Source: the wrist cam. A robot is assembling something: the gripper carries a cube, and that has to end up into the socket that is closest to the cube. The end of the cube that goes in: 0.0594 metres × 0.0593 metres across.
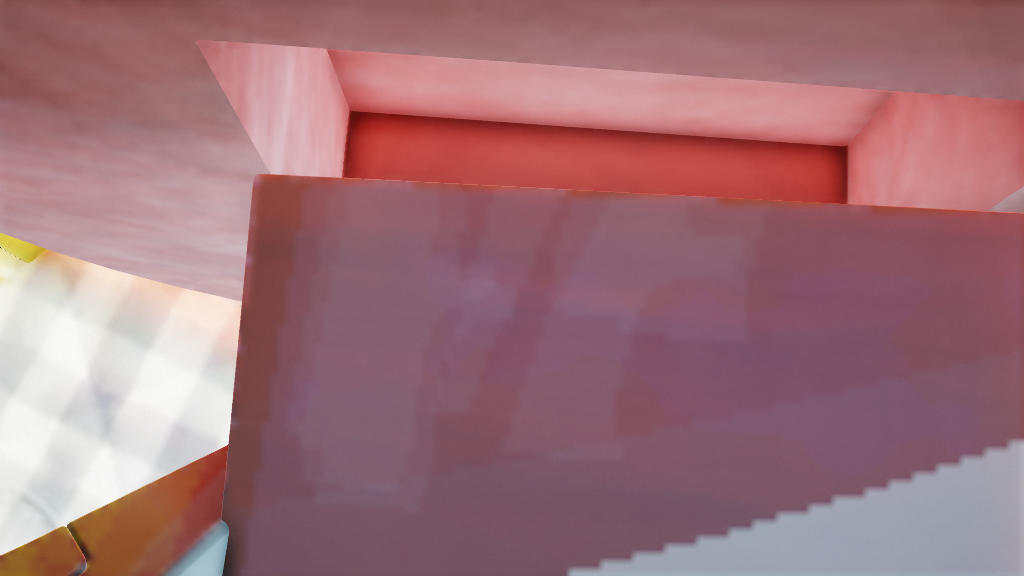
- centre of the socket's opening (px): [614, 212]
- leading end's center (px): [606, 269]
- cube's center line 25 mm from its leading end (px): [597, 521]
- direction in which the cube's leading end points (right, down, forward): [0.05, -0.98, 0.18]
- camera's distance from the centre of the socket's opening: 9.8 cm
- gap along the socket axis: 2 mm
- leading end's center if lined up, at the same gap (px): [613, 232]
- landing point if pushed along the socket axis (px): [607, 252]

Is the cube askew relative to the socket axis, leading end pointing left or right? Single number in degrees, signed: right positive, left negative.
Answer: -1

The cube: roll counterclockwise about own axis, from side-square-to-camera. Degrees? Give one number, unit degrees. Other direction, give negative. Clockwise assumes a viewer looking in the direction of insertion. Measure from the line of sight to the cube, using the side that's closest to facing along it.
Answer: -5

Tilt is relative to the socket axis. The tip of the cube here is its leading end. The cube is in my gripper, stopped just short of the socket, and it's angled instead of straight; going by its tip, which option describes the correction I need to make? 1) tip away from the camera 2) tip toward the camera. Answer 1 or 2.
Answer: 1

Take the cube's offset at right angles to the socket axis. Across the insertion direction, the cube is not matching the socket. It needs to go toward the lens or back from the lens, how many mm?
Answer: Toward the lens, 14 mm.
